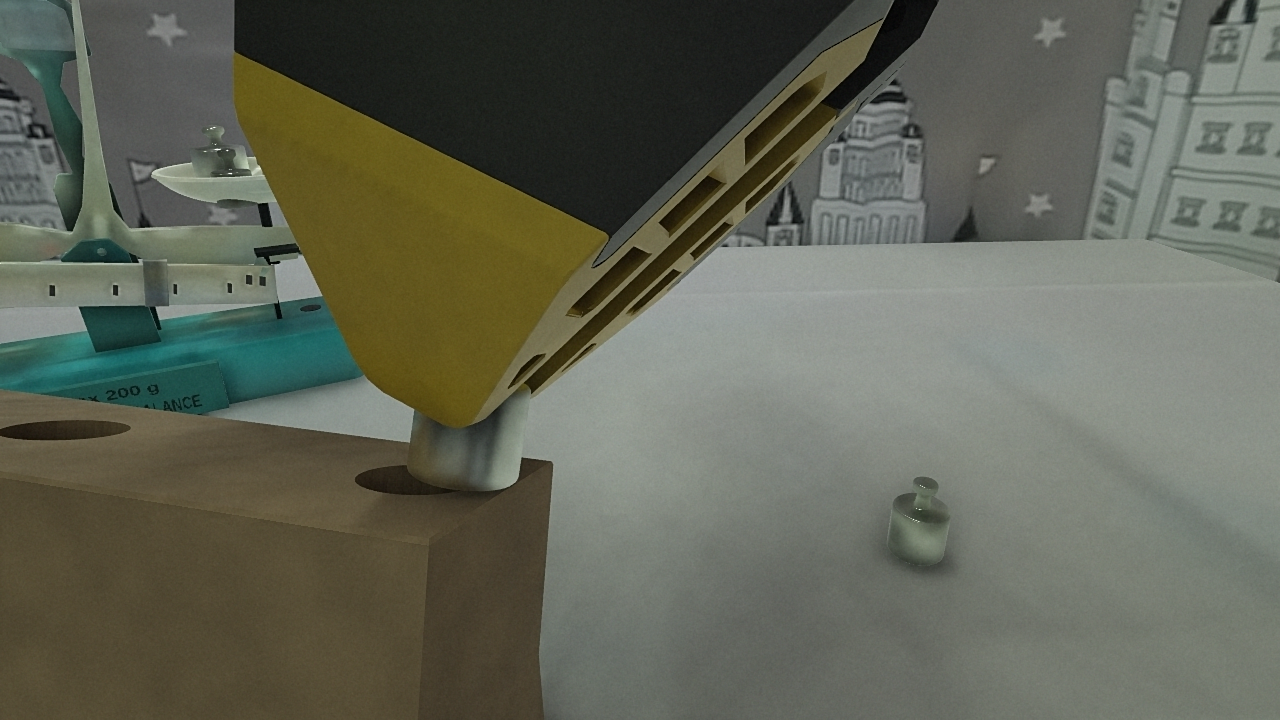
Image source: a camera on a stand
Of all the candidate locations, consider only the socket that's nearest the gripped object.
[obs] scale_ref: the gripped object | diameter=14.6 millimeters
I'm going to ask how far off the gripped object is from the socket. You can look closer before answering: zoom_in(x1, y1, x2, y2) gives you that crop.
zoom_in(270, 270, 630, 630)
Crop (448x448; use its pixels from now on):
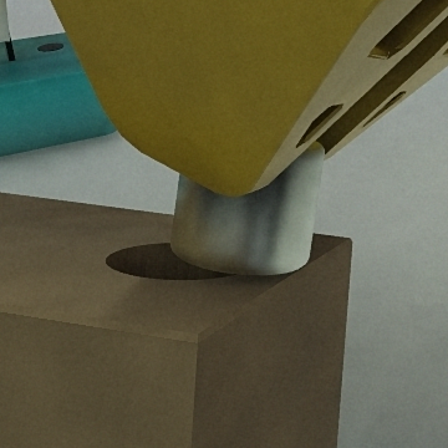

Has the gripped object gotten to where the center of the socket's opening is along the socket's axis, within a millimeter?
Yes
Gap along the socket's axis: 1 mm
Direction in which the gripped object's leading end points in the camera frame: [-0.16, 0.98, 0.10]
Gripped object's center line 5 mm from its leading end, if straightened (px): (243, 209)
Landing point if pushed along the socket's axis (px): (239, 262)
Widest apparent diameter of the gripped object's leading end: 139 px
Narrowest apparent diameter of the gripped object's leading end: 40 px
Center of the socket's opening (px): (183, 259)
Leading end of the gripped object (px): (240, 255)

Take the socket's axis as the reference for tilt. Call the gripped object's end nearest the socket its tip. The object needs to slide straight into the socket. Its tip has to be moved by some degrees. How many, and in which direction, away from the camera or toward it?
2 degrees, toward the camera.

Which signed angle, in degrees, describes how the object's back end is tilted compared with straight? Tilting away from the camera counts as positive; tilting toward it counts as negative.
-2°
